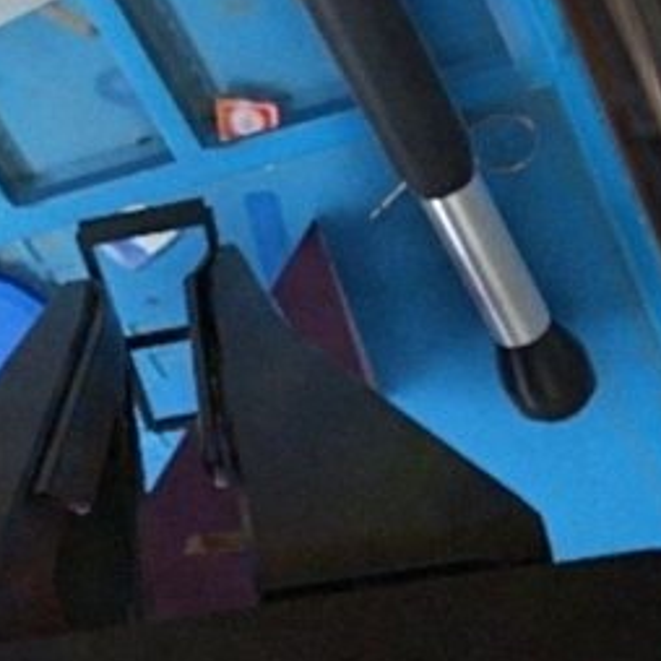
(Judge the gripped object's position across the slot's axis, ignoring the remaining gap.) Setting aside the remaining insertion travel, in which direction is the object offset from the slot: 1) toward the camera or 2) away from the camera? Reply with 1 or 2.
2

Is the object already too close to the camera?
No

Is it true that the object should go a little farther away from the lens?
No

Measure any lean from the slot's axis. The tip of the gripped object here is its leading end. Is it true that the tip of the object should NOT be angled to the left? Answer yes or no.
yes

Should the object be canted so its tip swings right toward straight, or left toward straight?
Right

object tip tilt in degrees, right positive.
-7

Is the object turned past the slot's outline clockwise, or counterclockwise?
counterclockwise

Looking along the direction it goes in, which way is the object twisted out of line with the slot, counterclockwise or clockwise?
It's twisted 12° counterclockwise out of line.

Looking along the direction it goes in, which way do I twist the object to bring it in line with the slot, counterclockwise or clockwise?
Twist it 12° clockwise.
